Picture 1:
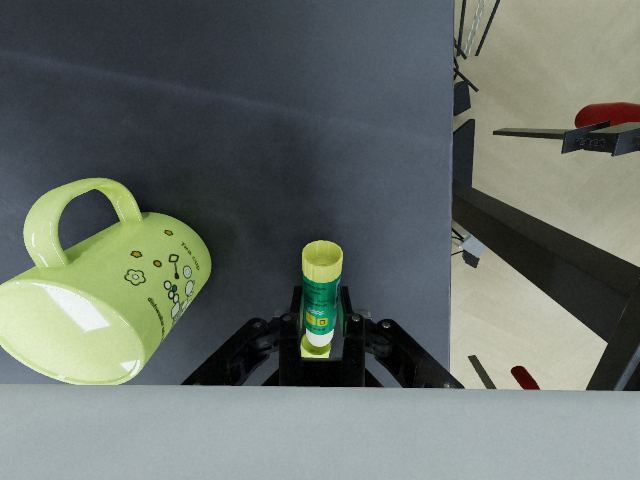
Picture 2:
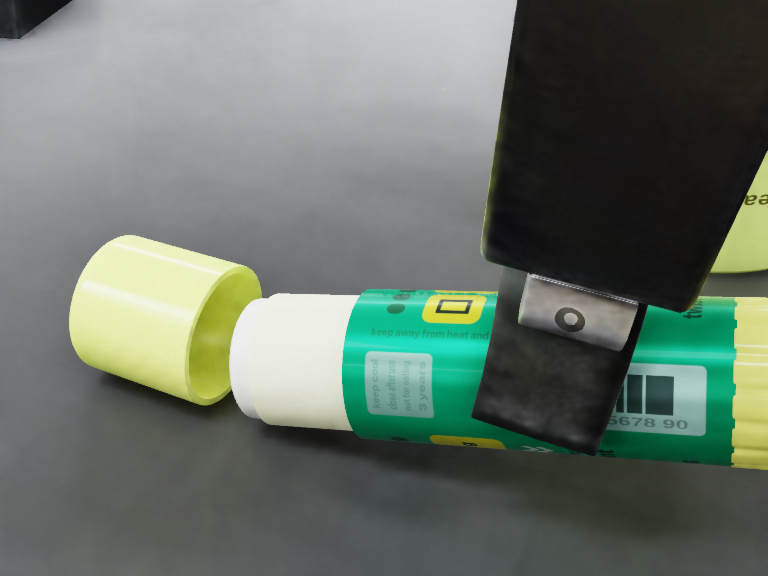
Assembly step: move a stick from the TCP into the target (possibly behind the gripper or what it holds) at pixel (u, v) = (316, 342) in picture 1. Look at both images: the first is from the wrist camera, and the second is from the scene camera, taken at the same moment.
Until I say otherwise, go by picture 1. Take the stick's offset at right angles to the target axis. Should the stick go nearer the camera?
Yes
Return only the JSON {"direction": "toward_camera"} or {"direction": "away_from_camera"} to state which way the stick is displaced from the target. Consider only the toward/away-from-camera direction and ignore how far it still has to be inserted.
{"direction": "away_from_camera"}
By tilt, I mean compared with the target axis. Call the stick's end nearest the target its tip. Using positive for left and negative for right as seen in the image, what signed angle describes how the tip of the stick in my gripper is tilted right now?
-5.1°
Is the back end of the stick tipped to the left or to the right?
left
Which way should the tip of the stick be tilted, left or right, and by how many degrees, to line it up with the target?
Left, 5.1 degrees
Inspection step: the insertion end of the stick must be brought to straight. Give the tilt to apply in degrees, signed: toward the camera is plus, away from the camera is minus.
12.6°
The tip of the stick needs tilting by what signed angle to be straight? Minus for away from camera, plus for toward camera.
+12.6°
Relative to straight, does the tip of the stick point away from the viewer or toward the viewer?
away
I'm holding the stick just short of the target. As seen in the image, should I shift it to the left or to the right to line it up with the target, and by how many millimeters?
To the left, 1.8 mm
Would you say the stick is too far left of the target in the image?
No
